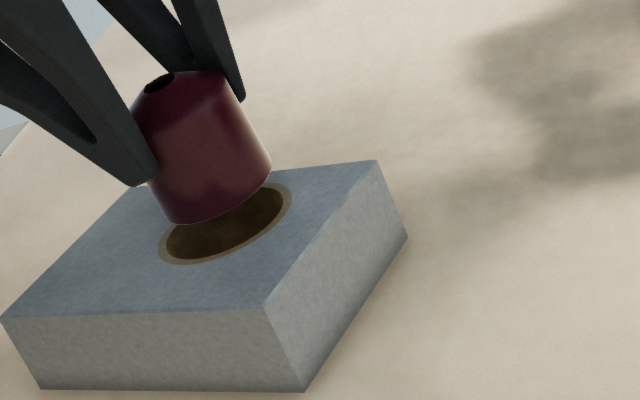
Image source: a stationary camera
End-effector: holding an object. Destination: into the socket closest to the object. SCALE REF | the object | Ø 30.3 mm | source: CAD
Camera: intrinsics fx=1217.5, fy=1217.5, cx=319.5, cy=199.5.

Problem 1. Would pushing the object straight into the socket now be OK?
No. Tilt the object's tail end 4° to the right, pivoting on its leading end. Move the object 0.002 m to the left and 0.007 m nearer to the camera. Then guide it straight in.
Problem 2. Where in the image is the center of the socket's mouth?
(224, 222)
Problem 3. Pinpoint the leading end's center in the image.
(218, 188)
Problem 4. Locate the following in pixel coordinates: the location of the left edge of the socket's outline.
(166, 249)
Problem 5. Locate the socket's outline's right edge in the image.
(281, 194)
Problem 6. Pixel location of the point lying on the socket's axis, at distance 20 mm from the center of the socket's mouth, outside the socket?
(191, 154)
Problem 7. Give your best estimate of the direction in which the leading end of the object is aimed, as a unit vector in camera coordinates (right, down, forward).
[0.41, 0.79, 0.45]
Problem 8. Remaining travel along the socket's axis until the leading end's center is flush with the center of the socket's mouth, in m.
0.006 m
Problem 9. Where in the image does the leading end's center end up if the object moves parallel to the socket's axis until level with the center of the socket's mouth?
(228, 208)
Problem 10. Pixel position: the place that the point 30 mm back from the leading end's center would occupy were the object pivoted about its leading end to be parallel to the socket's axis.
(169, 85)
